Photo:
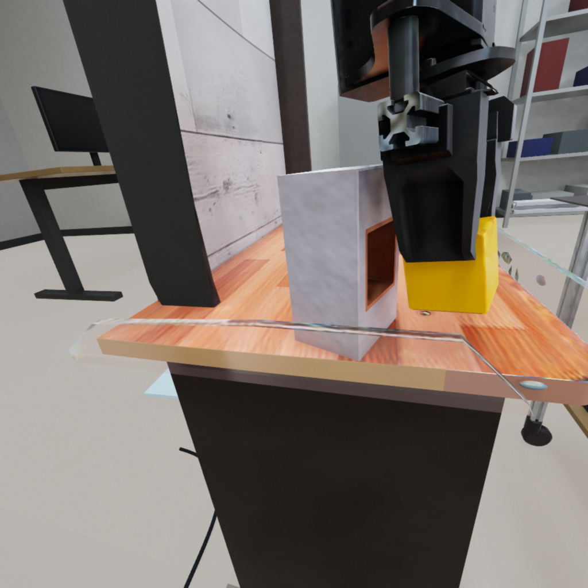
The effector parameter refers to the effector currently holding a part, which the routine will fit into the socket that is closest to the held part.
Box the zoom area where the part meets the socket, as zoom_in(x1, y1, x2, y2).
zoom_in(310, 170, 510, 370)
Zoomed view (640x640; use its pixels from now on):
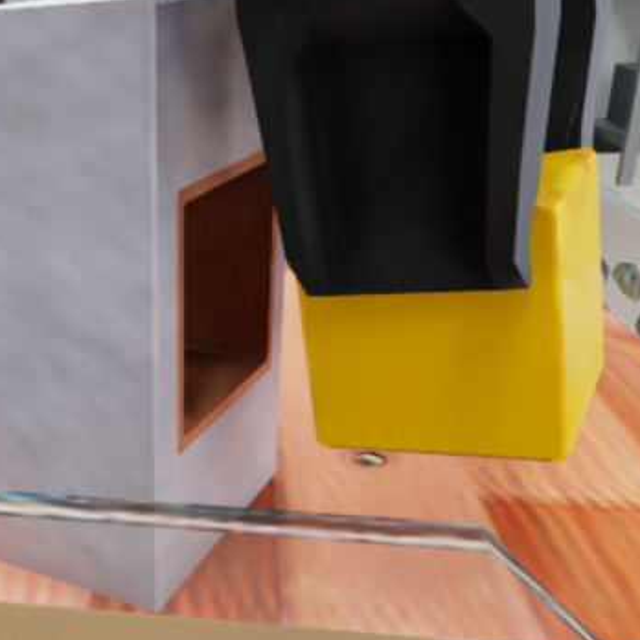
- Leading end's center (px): (338, 305)
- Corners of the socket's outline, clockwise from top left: (184, 203), (275, 155), (267, 360), (183, 439)
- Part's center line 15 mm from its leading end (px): (460, 299)
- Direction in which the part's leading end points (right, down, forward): [-0.76, -0.02, 0.65]
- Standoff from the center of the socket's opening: 15.3 mm
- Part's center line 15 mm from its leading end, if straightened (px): (460, 318)

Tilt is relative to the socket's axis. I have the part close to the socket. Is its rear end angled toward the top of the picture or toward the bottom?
Top

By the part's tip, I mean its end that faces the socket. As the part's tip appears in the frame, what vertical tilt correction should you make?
Tip tilted up

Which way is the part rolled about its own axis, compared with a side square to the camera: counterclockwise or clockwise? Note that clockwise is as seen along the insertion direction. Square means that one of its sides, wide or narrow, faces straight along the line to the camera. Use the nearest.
Counterclockwise

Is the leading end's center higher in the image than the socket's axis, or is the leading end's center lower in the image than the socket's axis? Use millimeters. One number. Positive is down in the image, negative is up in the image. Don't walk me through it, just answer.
0.2

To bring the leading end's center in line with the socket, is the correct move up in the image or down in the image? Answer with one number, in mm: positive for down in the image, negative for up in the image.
-0.2

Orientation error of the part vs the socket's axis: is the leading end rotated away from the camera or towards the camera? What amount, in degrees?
4.2 degrees away

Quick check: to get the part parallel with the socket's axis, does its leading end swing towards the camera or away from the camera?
Towards

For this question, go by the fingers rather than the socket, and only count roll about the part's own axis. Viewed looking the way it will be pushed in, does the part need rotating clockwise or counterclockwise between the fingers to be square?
clockwise

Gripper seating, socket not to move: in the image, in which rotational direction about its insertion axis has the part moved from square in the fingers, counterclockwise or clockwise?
Counterclockwise
